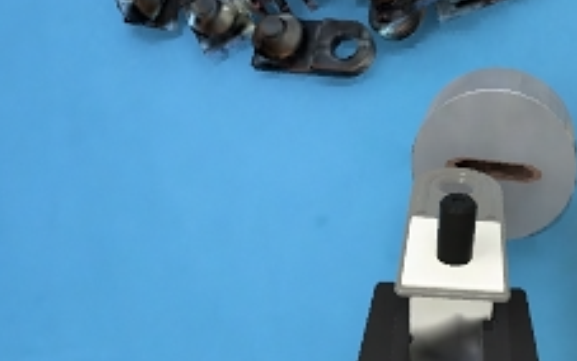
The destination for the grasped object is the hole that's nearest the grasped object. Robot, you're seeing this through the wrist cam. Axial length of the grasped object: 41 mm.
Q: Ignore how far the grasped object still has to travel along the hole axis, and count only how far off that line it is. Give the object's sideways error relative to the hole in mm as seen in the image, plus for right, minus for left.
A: -8 mm
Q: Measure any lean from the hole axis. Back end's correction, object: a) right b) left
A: b
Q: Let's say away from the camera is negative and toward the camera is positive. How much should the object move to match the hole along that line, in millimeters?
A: -10 mm
